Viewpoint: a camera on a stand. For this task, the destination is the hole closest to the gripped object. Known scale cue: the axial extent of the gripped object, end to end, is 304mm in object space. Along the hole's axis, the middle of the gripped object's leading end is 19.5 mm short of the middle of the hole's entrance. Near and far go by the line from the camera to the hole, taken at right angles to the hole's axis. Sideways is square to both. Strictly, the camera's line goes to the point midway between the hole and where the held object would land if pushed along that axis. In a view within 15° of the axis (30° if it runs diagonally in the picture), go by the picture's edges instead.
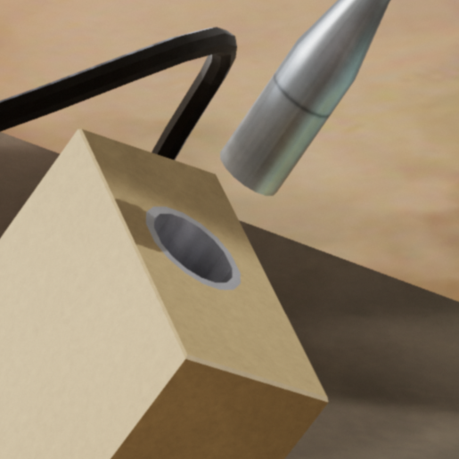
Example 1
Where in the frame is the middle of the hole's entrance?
(193, 247)
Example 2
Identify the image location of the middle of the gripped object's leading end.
(247, 173)
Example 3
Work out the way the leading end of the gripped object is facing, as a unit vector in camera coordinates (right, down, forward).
[-0.50, 0.79, 0.37]
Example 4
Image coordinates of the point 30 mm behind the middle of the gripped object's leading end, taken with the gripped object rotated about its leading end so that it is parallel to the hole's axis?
(328, 64)
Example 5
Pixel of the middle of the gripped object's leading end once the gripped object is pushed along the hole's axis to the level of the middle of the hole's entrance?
(196, 242)
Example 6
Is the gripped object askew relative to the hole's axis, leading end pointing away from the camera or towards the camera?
Towards
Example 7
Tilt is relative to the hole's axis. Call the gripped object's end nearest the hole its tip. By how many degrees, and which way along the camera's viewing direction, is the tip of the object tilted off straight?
3° toward the camera
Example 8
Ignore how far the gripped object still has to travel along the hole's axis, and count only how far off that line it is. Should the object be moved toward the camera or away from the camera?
toward the camera
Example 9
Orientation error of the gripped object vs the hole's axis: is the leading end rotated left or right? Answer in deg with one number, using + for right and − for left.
3
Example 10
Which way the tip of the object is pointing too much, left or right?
It points too much to the right.
